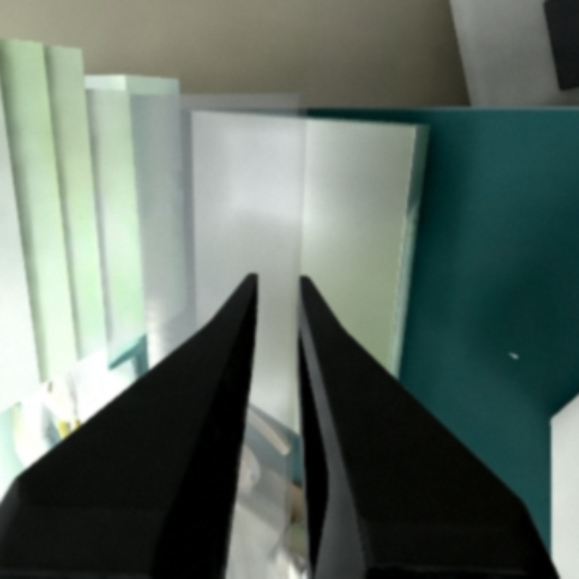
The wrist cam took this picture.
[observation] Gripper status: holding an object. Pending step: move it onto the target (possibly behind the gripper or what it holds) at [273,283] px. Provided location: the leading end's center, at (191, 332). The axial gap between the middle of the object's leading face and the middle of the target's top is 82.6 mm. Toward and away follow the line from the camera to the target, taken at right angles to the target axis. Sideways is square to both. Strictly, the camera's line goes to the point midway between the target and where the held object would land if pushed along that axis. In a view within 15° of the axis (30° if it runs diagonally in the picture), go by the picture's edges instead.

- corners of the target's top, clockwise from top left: (187, 109), (420, 125), (375, 490), (193, 369)
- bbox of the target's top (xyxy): [187, 109, 420, 490]

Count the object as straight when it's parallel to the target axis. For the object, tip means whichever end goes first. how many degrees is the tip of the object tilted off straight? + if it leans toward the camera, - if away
+15°

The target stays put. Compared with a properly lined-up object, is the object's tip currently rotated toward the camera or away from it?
The tip is rotated 15° toward the camera.

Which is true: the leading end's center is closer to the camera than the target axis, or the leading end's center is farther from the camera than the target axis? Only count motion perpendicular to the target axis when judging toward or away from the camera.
closer

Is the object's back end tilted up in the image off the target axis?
yes

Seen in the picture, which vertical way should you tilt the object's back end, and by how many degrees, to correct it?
Down, 13°

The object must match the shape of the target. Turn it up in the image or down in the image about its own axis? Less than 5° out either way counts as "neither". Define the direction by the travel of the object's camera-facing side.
neither
